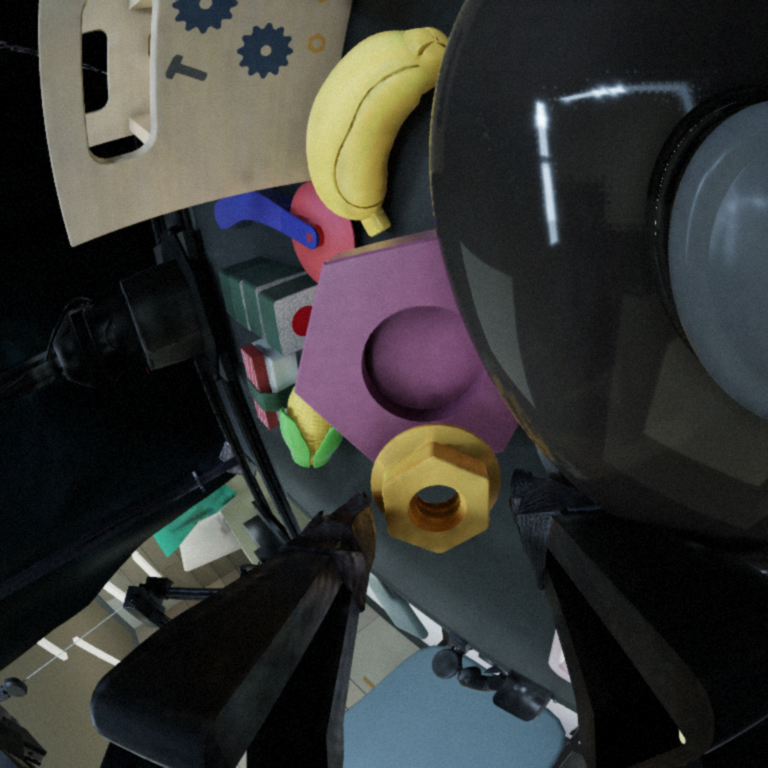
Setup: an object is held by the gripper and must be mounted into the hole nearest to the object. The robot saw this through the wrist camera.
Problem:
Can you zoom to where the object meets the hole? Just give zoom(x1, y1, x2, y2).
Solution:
zoom(260, 310, 580, 630)
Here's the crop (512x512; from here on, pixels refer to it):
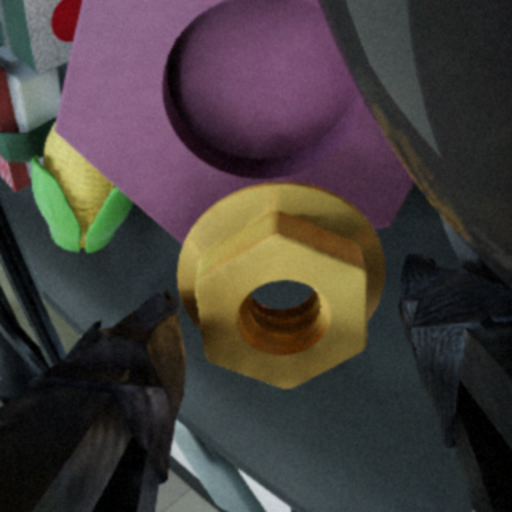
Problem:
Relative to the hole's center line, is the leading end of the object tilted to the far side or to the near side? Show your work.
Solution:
Leading end at [281, 275]
10 mm back along its center line: [283, 308]
If it were straight, that would be at [284, 317]
The difference has a component of 8.6 px to the near side
At about 4.56 px/mm, that's 8.6 / 4.56 = 1.9 mm
Its tail end leans asin(1.9 / 10) = 11° that way, so its leading end points to the far side
=> Far side
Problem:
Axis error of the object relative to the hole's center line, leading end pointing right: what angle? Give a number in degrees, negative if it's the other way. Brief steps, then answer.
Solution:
Leading end at [281, 275]
10 mm back along its center line: [283, 308]
If it were straight, that would be at [284, 317]
The difference has a component of 0.6 px left
At about 6.56 px/mm, that's 0.6 / 6.56 = 0.1 mm
Its tail end leans asin(0.1 / 10) = 1° that way, so its leading end points right
=> 1
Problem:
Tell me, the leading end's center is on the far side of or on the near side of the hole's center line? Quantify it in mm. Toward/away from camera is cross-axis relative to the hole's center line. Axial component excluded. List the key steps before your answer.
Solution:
Leading end at [281, 275], hole at [263, 92]
Gap along the axis ≈ 22.5 mm
Pushed straight in, it lands at [275, 200]
Its miss has a component of 108.5 px to the far side
Scale that way ≈ 4.65 px/mm
Offset = 108.5 / 4.65 = 23.3 mm
=> Far side, 23.3 mm
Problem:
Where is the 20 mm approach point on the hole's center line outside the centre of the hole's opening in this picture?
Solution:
[268, 146]
